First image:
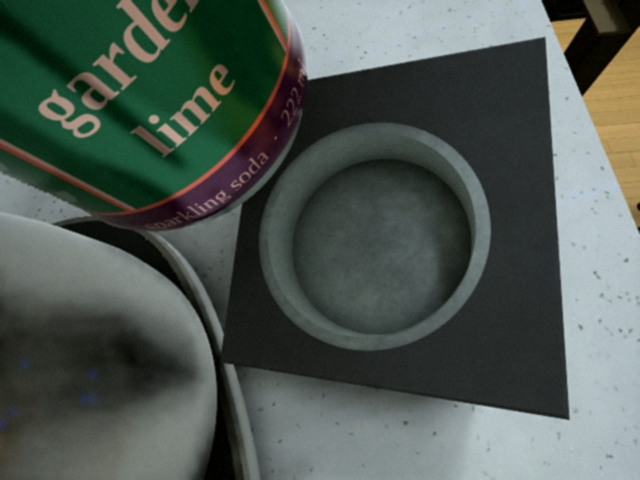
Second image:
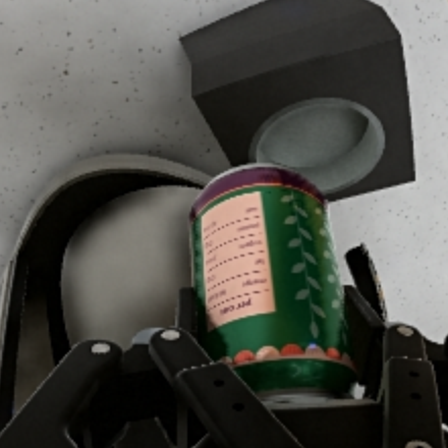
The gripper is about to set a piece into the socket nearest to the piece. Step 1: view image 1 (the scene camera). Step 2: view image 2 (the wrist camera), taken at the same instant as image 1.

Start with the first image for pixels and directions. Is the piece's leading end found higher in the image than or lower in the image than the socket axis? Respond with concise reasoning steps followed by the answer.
Leading end at (202, 125), socket at (360, 228)
Gap along the axis ≈ 36.6 mm
Pushed straight in, it lands at (275, 183)
Its miss has a component of 55.4 px toward the top of the picture
Scale that way ≈ 3.02 px/mm
Offset = 55.4 / 3.02 = 18.3 mm
Answer: Higher

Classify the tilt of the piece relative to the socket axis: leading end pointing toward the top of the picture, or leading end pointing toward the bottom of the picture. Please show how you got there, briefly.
Leading end at (202, 125)
30 mm back along its center line: (81, 7)
If it were straight, that would be at (72, 21)
The difference has a component of 13.3 px toward the top of the picture
At about 5.37 px/mm, that's 13.3 / 5.37 = 2.5 mm
Its tail end leans asin(2.5 / 30) = 5° that way, so its leading end points toward the bottom of the picture
Answer: Down

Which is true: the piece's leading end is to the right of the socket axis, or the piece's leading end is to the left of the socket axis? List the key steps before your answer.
Leading end at (202, 125), socket at (360, 228)
Gap along the axis ≈ 36.6 mm
Pushed straight in, it lands at (275, 183)
Its miss has a component of 85.7 px to the left
Scale that way ≈ 2.99 px/mm
Offset = 85.7 / 2.99 = 28.7 mm
Answer: Left

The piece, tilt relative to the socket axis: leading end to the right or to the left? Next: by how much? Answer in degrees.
Left, 2°
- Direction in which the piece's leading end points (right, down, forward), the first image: [0.31, 0.30, 0.90]
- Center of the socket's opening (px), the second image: (318, 152)
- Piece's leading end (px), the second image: (257, 208)
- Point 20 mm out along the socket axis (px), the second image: (325, 182)
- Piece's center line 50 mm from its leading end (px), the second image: (269, 310)
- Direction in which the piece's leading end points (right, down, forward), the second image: [0.00, -0.80, 0.61]
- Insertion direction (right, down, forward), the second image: [-0.01, -0.85, 0.53]
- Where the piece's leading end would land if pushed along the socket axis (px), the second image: (249, 147)

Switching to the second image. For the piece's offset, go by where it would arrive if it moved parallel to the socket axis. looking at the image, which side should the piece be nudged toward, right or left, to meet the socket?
right

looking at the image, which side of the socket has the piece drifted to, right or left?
left

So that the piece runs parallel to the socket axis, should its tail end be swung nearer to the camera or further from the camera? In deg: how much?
Further, 5°

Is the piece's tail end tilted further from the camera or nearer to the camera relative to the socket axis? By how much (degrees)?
Nearer, 5°
